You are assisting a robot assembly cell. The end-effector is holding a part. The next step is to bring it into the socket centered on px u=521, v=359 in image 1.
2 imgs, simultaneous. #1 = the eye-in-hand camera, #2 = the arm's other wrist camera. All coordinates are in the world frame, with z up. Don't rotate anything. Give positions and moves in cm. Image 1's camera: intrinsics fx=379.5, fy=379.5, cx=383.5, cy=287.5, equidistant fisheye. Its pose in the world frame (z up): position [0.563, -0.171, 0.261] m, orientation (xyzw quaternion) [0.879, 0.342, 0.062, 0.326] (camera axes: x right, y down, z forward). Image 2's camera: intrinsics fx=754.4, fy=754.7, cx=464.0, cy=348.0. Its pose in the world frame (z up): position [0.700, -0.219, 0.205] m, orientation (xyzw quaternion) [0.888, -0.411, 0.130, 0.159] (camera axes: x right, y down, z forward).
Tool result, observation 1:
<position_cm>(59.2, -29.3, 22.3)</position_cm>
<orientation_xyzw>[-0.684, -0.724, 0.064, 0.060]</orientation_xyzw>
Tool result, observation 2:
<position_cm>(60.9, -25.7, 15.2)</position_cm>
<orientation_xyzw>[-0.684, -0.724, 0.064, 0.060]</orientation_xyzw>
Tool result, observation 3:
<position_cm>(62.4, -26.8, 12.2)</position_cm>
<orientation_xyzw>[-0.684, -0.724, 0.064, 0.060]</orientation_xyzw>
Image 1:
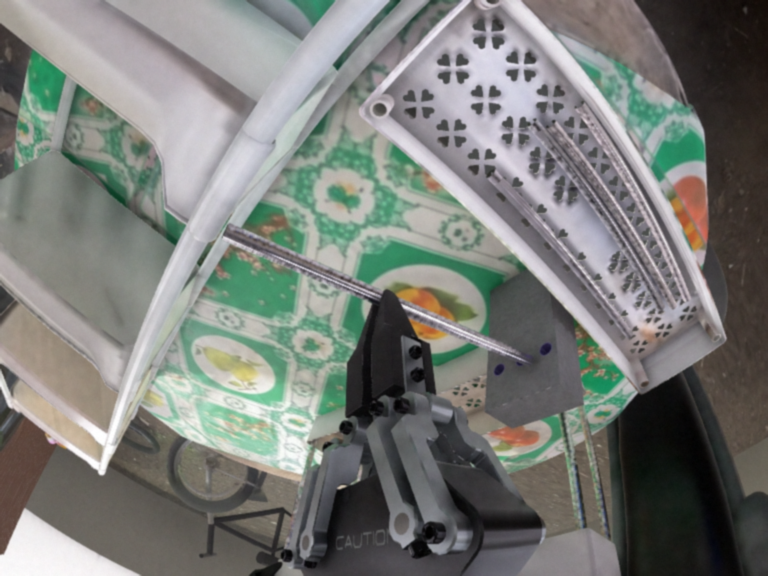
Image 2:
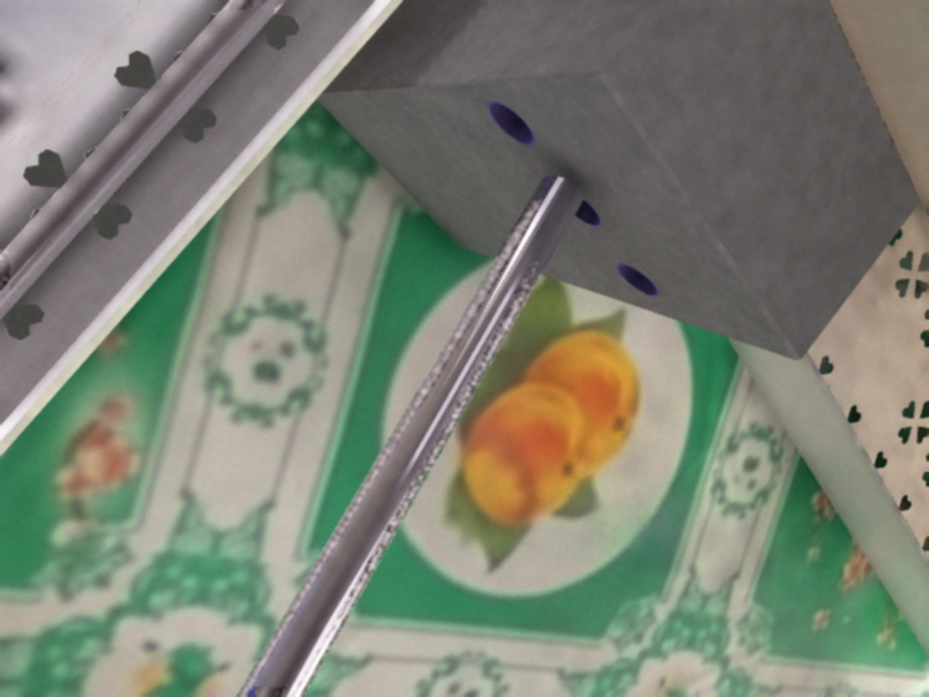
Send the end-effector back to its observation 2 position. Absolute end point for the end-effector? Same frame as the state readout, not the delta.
(60.9, -25.7, 15.2)
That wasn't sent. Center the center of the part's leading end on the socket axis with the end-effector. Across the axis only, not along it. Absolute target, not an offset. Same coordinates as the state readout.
(62.4, -27.5, 11.5)
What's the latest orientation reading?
[-0.684, -0.724, 0.064, 0.060]
